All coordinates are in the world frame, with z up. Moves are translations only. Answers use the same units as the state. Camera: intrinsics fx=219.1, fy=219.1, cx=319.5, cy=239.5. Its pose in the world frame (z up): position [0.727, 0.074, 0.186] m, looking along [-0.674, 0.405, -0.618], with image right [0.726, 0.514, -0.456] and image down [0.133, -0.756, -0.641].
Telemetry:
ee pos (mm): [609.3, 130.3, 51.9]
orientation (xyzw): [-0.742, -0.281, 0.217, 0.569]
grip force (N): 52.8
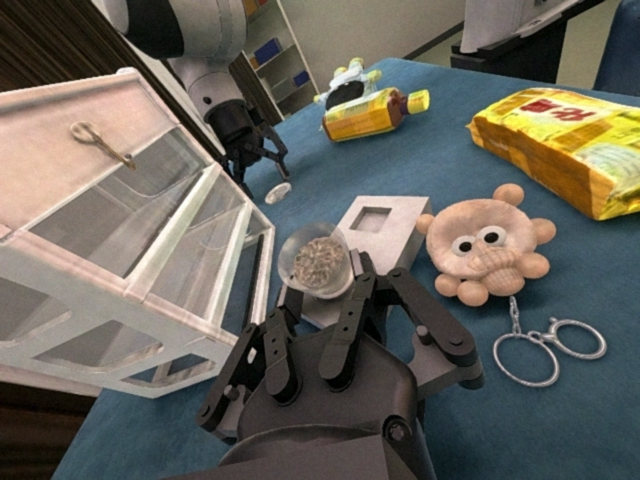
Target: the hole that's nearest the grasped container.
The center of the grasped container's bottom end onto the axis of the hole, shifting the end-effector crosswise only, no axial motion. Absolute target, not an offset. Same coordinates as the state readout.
[609.2, 130.4, 51.9]
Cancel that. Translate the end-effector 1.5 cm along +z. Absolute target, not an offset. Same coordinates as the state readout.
[609.3, 130.3, 66.9]
